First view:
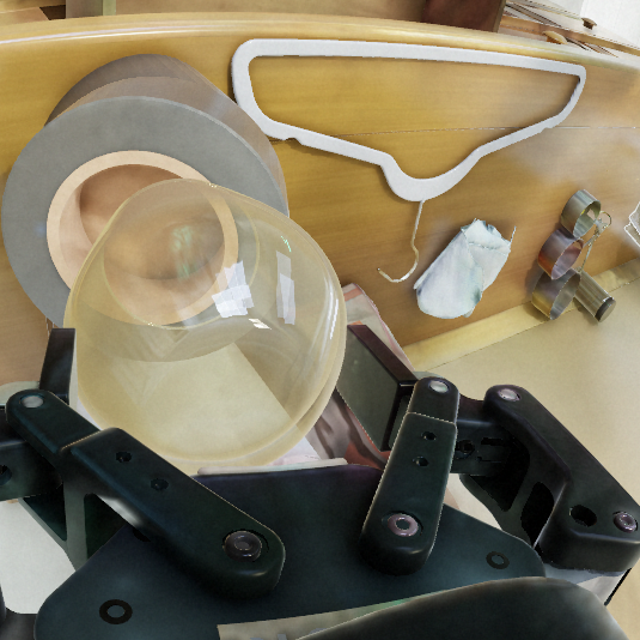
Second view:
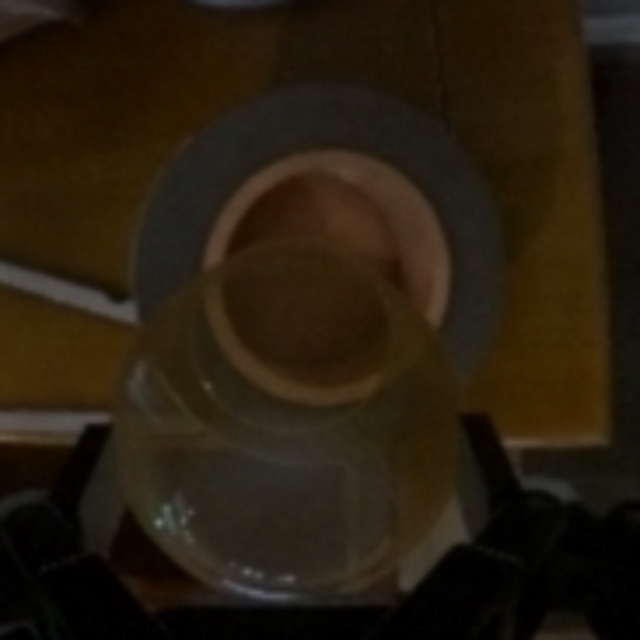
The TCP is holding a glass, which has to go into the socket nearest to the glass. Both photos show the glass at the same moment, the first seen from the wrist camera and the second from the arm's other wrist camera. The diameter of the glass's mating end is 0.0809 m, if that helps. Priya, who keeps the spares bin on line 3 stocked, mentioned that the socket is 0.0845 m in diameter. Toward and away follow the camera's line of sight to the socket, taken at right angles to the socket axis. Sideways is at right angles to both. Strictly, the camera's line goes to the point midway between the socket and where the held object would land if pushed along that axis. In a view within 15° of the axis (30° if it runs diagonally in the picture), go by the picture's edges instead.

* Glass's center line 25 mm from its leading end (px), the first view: (188, 279)
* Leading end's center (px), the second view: (291, 339)
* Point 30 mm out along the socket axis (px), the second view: (354, 288)
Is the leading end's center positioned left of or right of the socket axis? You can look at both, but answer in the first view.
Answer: Right
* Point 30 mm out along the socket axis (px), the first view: (127, 274)
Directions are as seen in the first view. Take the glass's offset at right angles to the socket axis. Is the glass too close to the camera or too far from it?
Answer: Too close
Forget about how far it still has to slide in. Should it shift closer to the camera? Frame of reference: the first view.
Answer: No
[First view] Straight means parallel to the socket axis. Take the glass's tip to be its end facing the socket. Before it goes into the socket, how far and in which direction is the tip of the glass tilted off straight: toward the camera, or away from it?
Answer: 12° away from the camera
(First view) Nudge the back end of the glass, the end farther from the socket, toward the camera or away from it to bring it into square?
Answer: Away from it
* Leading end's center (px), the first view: (180, 257)
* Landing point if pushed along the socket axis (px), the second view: (270, 323)
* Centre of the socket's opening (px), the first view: (139, 244)
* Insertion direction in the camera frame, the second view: [-0.24, -0.14, 0.96]
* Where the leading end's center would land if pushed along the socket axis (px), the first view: (190, 222)
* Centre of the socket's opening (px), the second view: (331, 279)
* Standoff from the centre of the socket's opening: 34.7 mm
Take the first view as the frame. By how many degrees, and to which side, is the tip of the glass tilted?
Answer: 11° to the left
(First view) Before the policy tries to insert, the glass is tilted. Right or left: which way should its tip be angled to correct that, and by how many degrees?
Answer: Right, 11 degrees
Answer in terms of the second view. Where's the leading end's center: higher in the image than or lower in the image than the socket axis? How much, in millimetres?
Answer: 25.4 mm lower
